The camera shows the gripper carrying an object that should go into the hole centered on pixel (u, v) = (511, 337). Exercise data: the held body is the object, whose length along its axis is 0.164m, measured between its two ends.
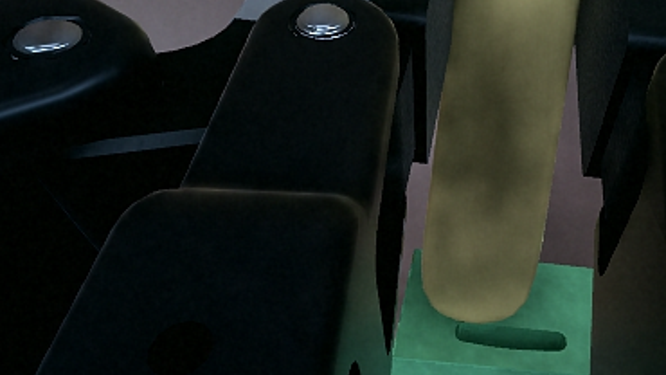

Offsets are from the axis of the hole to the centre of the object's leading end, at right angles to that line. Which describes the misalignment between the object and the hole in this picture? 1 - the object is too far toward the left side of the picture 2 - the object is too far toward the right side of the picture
1
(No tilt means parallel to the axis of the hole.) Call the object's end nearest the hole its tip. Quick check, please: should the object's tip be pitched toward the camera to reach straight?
No
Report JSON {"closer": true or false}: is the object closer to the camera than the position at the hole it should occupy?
{"closer": false}
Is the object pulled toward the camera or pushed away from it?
pushed
